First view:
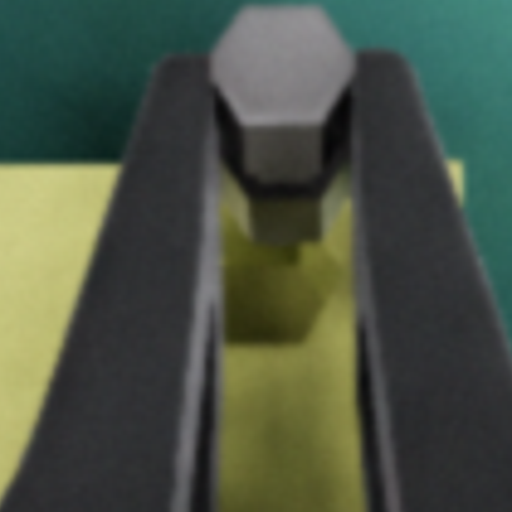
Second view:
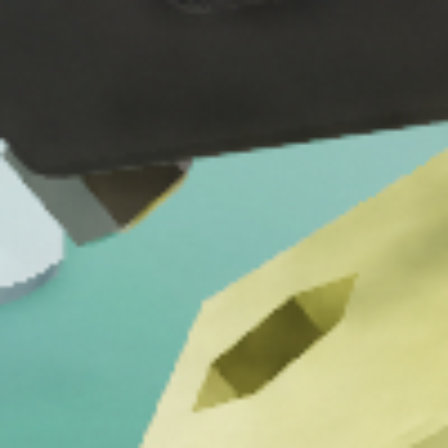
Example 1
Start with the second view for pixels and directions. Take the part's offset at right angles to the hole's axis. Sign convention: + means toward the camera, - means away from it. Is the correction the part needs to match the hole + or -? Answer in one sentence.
The correction is +.
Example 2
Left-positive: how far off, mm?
1 mm
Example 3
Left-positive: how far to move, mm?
-1 mm
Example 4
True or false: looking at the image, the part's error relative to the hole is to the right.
False
